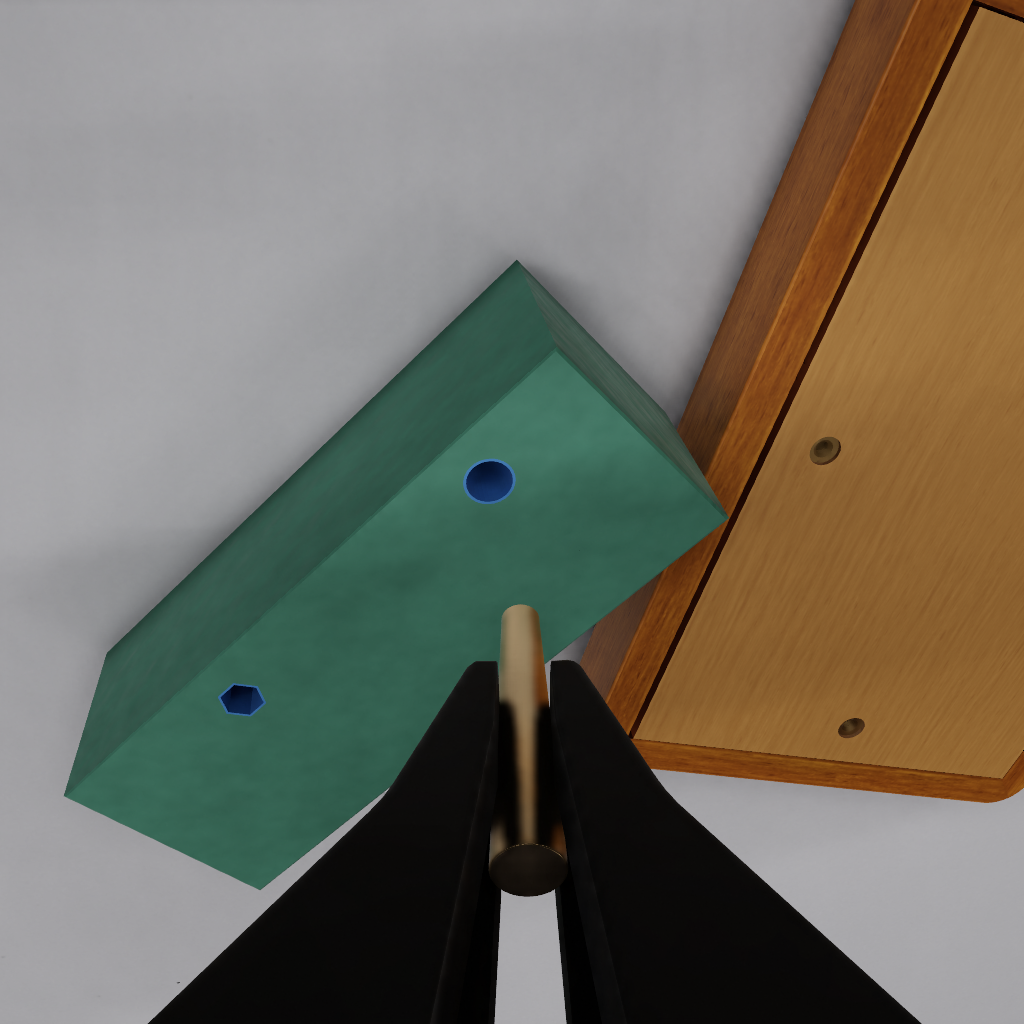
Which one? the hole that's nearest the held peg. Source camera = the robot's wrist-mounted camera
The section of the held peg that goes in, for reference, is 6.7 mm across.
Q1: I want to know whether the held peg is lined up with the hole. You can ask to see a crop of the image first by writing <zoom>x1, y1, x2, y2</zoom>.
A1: <zoom>260, 300, 780, 820</zoom>
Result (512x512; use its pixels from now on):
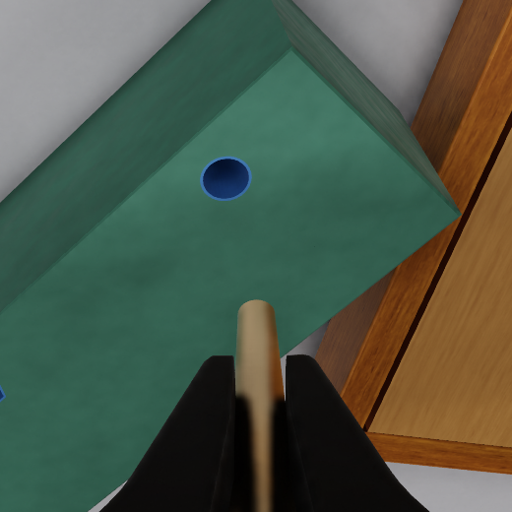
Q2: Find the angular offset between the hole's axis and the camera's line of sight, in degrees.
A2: 31.7
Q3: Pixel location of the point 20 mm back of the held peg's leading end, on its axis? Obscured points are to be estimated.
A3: x=259, y=417
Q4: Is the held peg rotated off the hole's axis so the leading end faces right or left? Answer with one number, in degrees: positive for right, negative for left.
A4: 7.0
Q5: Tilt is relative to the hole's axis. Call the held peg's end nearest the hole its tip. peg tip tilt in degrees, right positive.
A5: 7.0
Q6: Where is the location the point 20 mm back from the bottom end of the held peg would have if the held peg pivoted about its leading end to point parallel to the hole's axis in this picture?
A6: x=281, y=421
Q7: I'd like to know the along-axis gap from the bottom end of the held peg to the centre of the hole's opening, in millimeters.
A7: 32
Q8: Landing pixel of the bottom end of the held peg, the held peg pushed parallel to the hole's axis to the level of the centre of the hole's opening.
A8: x=226, y=190
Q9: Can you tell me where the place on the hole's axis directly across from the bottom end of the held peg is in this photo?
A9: x=256, y=301
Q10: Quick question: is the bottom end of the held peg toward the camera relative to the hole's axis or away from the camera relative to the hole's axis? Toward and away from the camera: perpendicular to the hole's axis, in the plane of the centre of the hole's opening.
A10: Away
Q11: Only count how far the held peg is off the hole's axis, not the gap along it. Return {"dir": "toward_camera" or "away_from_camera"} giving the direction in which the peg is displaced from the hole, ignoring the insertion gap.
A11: {"dir": "away_from_camera"}
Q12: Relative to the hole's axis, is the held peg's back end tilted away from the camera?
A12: No
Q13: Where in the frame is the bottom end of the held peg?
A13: x=256, y=315
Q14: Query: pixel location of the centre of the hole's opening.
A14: x=226, y=178
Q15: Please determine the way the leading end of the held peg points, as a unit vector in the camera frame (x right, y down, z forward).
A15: [-0.01, -0.51, 0.86]
